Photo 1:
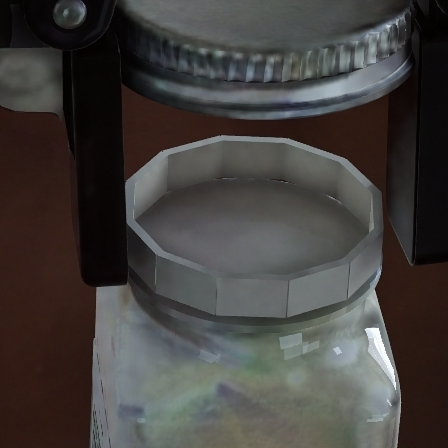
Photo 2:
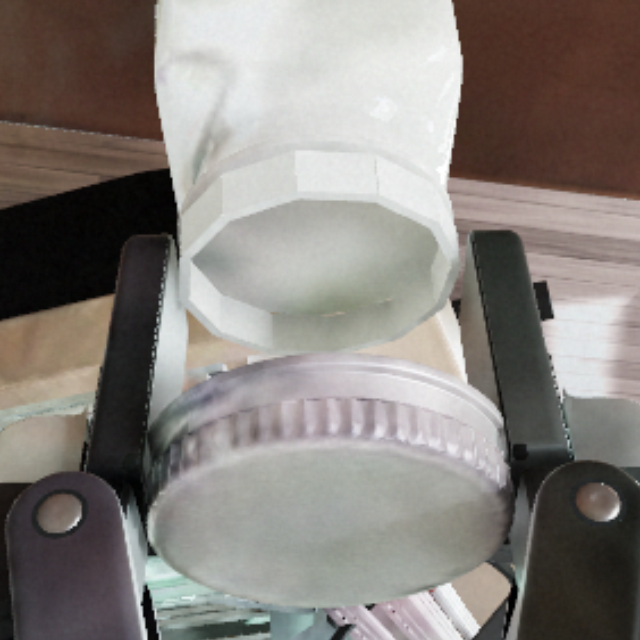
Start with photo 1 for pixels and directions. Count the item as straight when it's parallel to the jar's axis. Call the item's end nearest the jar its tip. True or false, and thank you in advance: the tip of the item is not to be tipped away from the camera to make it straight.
False
